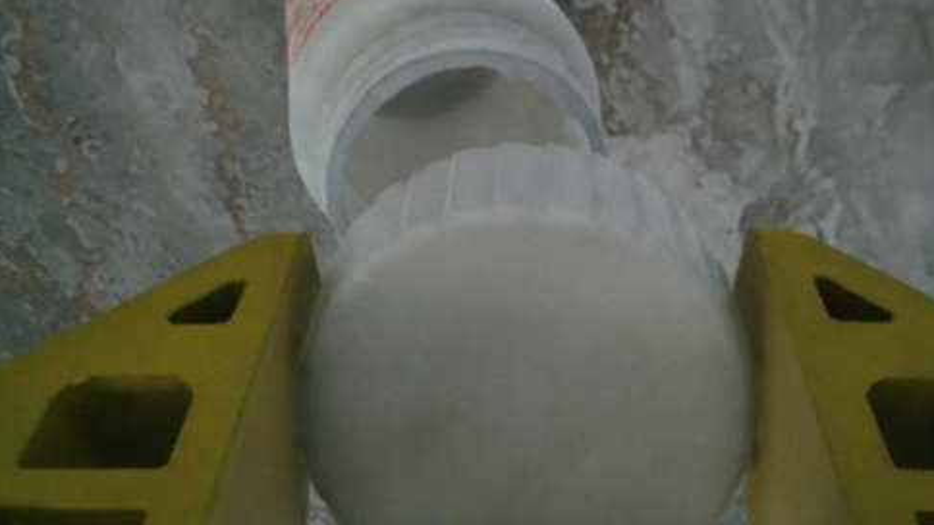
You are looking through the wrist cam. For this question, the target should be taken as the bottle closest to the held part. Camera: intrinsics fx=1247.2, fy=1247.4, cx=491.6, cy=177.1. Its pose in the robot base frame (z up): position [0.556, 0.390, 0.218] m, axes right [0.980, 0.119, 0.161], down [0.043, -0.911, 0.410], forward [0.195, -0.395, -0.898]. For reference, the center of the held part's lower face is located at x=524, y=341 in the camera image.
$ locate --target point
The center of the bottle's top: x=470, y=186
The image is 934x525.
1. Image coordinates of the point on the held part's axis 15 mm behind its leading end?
x=525, y=420
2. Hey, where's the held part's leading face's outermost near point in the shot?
x=462, y=150
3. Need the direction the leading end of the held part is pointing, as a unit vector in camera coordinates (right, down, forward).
[0.02, -0.34, 0.94]
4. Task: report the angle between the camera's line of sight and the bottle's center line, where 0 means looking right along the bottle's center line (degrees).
26°
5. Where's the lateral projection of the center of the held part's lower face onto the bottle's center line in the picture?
x=521, y=333
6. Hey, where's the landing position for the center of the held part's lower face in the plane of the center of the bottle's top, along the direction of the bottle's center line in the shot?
x=472, y=192
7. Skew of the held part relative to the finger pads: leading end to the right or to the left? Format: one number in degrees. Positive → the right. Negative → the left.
0
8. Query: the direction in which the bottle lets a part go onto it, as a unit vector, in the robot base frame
[0.00, 0.00, -1.00]
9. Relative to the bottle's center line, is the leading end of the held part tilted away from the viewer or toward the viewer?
Away
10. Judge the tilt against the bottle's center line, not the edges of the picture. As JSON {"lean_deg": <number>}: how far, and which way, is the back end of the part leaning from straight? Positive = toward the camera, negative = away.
{"lean_deg": 8}
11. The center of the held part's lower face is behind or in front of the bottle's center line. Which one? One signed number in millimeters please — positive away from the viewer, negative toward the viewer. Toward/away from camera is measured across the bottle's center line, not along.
0.9
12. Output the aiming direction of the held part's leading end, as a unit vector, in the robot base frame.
[0.19, -0.06, -0.98]
